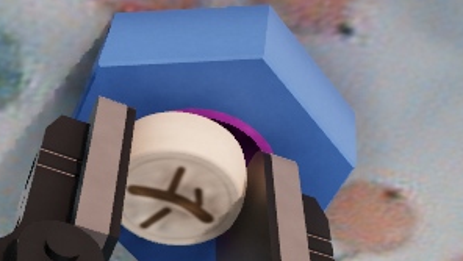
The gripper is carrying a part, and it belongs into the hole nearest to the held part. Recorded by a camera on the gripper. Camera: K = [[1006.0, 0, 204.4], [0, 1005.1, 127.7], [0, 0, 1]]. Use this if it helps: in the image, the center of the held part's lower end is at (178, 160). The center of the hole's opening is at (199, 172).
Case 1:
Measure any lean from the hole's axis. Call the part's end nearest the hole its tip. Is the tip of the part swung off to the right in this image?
No.

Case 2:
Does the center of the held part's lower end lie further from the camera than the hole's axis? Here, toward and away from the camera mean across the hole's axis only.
no

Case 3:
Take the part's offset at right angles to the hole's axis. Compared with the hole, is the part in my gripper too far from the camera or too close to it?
It's too close to the camera.

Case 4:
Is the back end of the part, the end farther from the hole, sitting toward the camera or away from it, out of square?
Away from it

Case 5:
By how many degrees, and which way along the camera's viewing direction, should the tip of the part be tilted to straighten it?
3° away from the camera
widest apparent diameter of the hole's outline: 140 px
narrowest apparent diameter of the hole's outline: 106 px
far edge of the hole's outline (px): (189, 223)
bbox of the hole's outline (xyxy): [129, 117, 268, 224]
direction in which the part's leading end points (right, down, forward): [0.06, -0.65, 0.75]
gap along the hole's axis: 3.2 mm
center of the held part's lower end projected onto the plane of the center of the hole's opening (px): (180, 150)
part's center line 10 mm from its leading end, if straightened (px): (171, 197)
